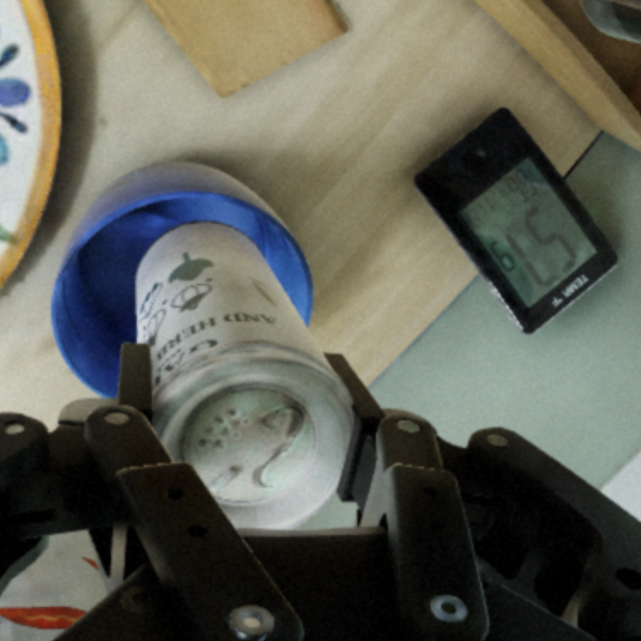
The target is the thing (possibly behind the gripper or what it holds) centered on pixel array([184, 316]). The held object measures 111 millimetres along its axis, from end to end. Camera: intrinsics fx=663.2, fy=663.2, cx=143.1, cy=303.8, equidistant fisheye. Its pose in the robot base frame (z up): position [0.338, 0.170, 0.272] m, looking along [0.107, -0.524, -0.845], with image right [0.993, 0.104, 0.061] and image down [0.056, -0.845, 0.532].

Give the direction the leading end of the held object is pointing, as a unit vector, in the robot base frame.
[0.07, -0.18, -0.98]
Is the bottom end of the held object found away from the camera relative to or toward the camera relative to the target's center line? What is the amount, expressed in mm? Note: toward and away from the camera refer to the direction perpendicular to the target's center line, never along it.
Toward, 21.8 mm
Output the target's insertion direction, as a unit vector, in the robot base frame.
[0.00, 0.00, -1.00]
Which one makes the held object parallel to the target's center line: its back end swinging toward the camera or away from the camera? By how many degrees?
Away, 11°
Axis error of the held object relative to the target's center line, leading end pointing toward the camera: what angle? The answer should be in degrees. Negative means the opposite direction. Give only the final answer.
-11
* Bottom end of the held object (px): (203, 286)
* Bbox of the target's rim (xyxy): [57, 198, 307, 412]
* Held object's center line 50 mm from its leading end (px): (218, 343)
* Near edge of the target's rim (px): (156, 201)
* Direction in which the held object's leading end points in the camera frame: [-0.01, -0.37, 0.93]
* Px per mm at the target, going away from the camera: 2.1
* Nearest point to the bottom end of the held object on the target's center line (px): (189, 339)
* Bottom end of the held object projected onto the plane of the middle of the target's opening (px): (197, 265)
